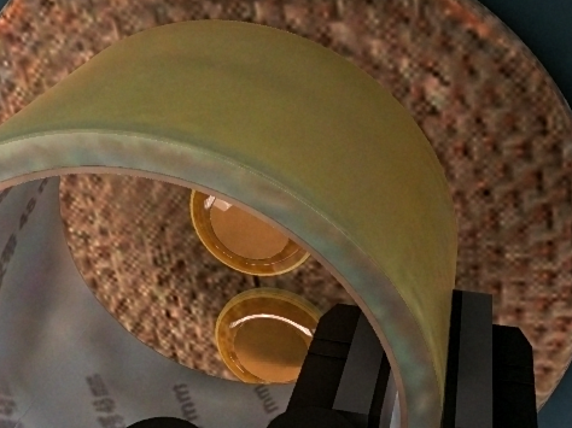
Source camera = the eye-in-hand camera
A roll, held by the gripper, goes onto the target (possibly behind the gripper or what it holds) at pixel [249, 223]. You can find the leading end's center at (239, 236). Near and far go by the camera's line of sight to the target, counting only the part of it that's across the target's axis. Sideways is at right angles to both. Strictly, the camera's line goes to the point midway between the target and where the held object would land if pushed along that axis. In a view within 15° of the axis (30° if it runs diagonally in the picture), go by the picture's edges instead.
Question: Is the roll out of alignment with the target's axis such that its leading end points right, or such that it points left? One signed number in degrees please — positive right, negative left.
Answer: -4
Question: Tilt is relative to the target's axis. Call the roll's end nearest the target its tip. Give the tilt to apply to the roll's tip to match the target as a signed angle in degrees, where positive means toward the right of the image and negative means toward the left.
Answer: +4°
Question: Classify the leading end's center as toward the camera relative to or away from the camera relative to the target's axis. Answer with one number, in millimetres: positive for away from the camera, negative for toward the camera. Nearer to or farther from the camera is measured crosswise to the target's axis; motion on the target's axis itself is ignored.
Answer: -3.9
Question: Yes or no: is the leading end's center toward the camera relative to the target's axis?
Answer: yes
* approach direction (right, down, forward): [0.20, -0.47, 0.86]
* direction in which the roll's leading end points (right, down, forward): [0.14, -0.50, 0.85]
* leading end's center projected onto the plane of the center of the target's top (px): (258, 210)
